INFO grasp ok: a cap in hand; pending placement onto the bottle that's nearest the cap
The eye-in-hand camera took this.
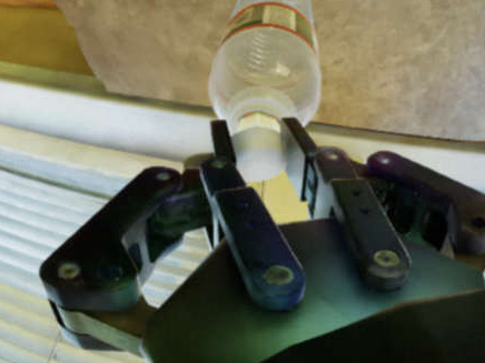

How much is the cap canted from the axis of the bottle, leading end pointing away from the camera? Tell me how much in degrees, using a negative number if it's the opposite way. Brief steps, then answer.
Leading end at (254, 147)
10 mm back along its center line: (257, 165)
If it were straight, that would be at (252, 162)
The difference has a component of 2.9 px away from the camera
At about 1.65 px/mm, that's 2.9 / 1.65 = 1.8 mm
Its back end leans asin(1.8 / 10) = 10° that way, so its leading end points towards the camera
Answer: -10

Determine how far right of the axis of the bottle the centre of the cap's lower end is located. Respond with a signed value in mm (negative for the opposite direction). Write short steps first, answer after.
Leading end at (254, 147), bottle at (257, 142)
Gap along the axis ≈ 7.3 mm
Pushed straight on, it lands at (255, 136)
Its miss has a component of 2.9 px left
Scale that way ≈ 2.16 px/mm
Offset = 2.9 / 2.16 = 1.3 mm
Answer: -1.3

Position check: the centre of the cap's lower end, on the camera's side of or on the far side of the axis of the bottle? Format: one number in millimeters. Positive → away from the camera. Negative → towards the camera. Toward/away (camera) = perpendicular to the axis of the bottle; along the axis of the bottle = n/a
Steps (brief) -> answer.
Leading end at (254, 147), bottle at (257, 142)
Gap along the axis ≈ 7.3 mm
Pushed straight on, it lands at (255, 136)
Its miss has a component of 5.4 px towards the camera
Scale that way ≈ 1.62 px/mm
Offset = 5.4 / 1.62 = 3.3 mm
Answer: -3.3

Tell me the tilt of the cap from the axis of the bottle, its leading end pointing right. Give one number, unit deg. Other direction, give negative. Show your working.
Leading end at (254, 147)
10 mm back along its center line: (257, 165)
If it were straight, that would be at (252, 162)
The difference has a component of 5.7 px right
At about 2.34 px/mm, that's 5.7 / 2.34 = 2.4 mm
Its back end leans asin(2.4 / 10) = 14° that way, so its leading end points left
Answer: -14
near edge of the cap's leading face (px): (258, 126)
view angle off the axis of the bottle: 42°
